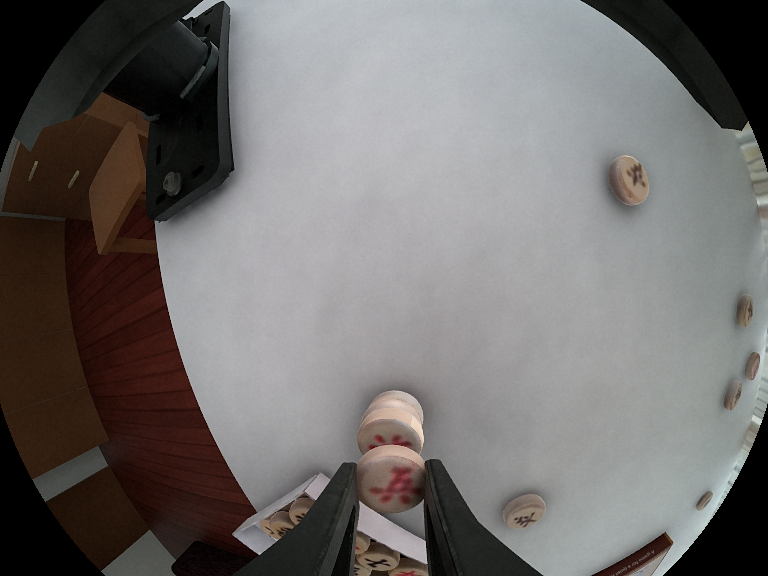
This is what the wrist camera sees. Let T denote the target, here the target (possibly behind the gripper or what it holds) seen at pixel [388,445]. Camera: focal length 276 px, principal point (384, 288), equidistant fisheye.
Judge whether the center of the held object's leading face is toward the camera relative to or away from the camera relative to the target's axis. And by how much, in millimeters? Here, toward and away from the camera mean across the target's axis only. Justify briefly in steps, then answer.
Leading end at (391, 473), target at (388, 445)
Gap along the axis ≈ 10.6 mm
Pushed straight on, it lands at (394, 457)
Its miss has a component of 10.1 px away from the camera
Scale that way ≈ 1.91 px/mm
Offset = 10.1 / 1.91 = 5.3 mm
Answer: 5.3 mm away

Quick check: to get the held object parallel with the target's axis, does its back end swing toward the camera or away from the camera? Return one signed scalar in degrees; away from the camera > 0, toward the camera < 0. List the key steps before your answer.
If it were straight, the held object would be seen about 42° from end-on
It's seen about 30° from end-on
Its back end leans 42 - 30 = 12° toward the camera, so its leading end points away from the camera
Answer: +12

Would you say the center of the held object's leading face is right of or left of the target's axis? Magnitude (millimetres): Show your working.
Leading end at (391, 473), target at (388, 445)
Gap along the axis ≈ 10.6 mm
Pushed straight on, it lands at (394, 457)
Its miss has a component of 7.7 px right
Scale that way ≈ 2.54 px/mm
Offset = 7.7 / 2.54 = 3.0 mm
Answer: 3.0 mm right

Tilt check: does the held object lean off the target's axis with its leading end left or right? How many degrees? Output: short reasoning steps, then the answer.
Leading end at (391, 473)
10 mm back along its center line: (391, 487)
If it were straight, that would be at (387, 491)
The difference has a component of 2.1 px right
At about 2.99 px/mm, that's 2.1 / 2.99 = 0.7 mm
Its back end leans asin(0.7 / 10) = 4° that way, so its leading end points left
Answer: 4° left
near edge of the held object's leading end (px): (397, 443)
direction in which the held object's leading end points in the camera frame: [0.04, 0.14, 0.99]
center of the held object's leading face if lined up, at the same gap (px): (385, 461)
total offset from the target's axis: 6.1 mm
